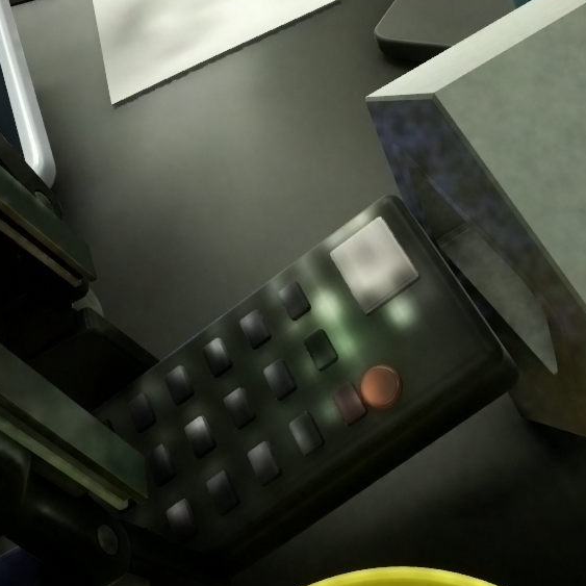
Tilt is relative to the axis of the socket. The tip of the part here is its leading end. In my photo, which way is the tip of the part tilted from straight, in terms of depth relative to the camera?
Toward the camera

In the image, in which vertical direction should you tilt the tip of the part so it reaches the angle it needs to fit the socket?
Down

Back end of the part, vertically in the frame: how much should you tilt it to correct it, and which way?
2°, up

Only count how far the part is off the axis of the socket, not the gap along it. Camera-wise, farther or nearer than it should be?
Farther

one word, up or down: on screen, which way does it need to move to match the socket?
up

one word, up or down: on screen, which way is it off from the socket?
down

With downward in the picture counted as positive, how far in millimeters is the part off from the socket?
+0.9 mm
